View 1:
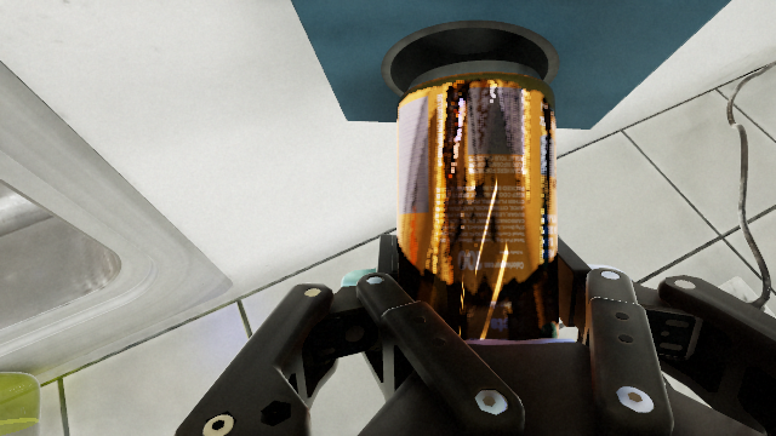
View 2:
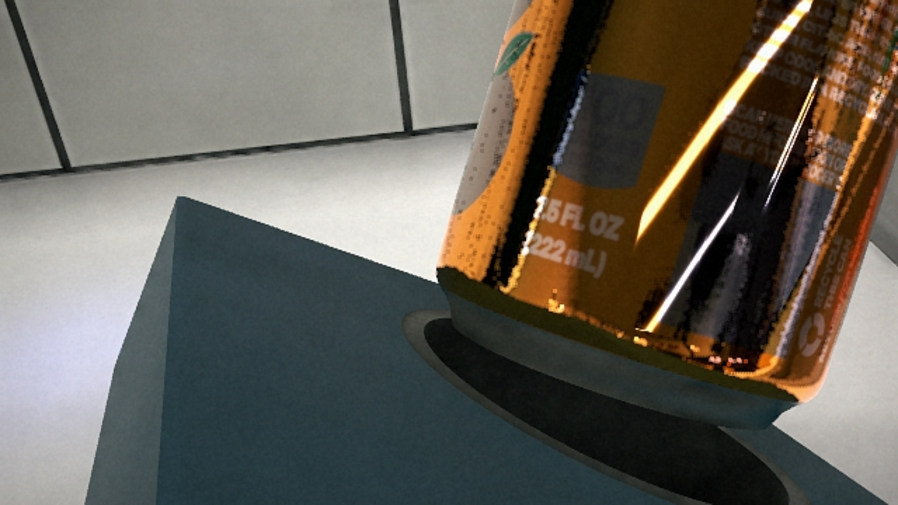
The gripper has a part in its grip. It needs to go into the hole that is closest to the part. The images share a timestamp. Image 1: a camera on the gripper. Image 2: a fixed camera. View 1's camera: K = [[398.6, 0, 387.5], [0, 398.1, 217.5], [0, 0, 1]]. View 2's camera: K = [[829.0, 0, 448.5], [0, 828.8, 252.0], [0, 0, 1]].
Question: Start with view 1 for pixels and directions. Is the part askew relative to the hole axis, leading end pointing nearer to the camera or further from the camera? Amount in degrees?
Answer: nearer, 8 deg

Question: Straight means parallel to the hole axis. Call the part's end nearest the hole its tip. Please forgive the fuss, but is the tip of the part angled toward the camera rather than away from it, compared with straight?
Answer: Yes

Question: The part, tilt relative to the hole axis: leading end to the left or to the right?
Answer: left
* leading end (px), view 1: (472, 86)
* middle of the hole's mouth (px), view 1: (466, 75)
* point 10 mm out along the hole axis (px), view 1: (465, 99)
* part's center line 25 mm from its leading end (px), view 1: (473, 151)
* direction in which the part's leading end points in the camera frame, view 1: [-0.01, -1.00, 0.03]
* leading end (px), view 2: (604, 371)
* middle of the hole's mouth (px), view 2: (600, 401)
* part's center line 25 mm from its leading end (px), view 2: (653, 212)
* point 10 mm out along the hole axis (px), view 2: (627, 343)
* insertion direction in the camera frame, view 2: [-0.39, 0.91, 0.14]
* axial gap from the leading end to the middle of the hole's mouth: 0.48 cm
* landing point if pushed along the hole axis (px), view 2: (591, 400)
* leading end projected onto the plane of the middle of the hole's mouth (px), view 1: (472, 74)
